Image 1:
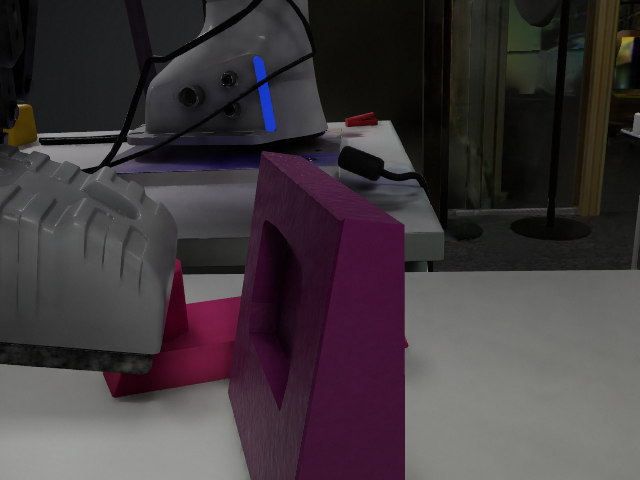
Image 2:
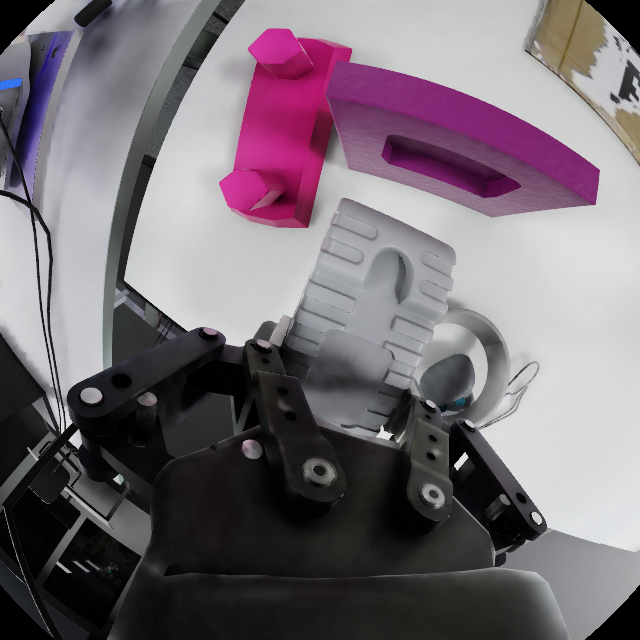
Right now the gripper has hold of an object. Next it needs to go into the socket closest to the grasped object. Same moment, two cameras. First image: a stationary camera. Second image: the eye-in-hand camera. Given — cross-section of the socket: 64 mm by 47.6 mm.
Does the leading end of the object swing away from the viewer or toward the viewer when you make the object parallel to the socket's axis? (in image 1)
Away
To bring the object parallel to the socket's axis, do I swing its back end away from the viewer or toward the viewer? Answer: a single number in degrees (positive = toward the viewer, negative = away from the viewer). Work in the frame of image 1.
6
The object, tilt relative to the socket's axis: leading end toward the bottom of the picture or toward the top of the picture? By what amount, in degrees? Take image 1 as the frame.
Down, 2 deg
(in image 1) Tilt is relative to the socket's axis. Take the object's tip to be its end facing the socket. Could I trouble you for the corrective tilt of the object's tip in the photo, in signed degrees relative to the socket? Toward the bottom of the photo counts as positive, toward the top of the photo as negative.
-2°
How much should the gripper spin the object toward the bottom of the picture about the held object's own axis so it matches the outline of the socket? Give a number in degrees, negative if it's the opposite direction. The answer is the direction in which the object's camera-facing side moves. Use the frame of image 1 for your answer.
-7
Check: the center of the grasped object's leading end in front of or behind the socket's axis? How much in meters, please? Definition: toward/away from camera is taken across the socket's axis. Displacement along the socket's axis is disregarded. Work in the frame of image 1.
Behind, 0.0150 m
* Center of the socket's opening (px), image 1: (271, 302)
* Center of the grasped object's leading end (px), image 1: (171, 280)
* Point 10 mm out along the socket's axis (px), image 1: (242, 300)
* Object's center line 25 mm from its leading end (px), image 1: (95, 272)
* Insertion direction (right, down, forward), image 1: [0.95, 0.08, 0.30]
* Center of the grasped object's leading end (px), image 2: (398, 221)
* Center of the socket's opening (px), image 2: (447, 169)
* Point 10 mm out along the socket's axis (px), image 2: (442, 188)
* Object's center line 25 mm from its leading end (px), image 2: (377, 270)
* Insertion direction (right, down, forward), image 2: [0.25, -0.92, -0.30]
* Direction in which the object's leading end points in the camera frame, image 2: [0.37, -0.88, -0.31]
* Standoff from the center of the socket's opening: 0.0323 m
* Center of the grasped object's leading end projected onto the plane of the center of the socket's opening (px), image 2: (415, 158)
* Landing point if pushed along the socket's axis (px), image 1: (263, 285)
